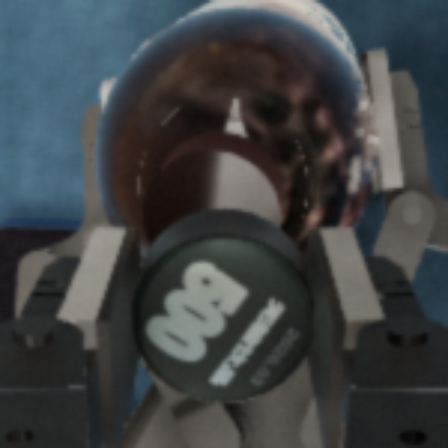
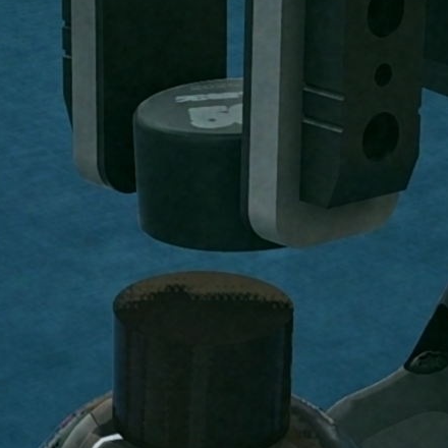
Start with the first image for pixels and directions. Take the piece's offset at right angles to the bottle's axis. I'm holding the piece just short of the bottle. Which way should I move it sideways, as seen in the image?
Left.
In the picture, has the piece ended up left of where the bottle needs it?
No
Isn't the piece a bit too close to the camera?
No
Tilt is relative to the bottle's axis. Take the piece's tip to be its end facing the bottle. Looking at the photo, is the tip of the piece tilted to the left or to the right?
To the left.
